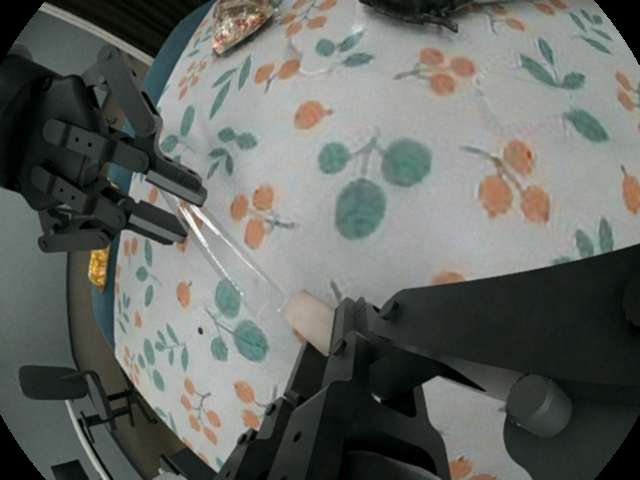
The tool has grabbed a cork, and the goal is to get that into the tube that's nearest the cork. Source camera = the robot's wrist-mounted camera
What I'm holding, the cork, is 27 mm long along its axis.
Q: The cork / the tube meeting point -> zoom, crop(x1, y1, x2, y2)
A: crop(230, 240, 360, 370)
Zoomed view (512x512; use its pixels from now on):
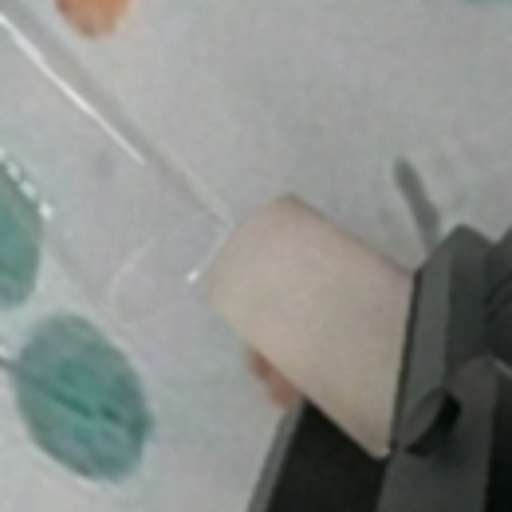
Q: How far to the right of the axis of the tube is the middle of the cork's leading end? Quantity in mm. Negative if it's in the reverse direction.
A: 8.4
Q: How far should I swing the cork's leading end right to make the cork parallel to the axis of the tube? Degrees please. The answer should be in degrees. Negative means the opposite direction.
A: 5
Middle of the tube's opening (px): [170, 269]
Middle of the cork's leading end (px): [248, 246]
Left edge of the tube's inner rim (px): [117, 319]
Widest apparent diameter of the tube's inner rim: 147 px
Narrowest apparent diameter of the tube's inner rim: 50 px
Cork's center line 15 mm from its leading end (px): [349, 326]
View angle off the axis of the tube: 70 degrees
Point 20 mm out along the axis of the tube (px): [290, 391]
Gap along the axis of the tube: 4.6 mm
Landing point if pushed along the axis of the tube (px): [221, 219]
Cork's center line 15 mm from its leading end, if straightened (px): [341, 335]
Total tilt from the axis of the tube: 5 degrees
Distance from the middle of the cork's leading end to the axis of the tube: 8.4 mm
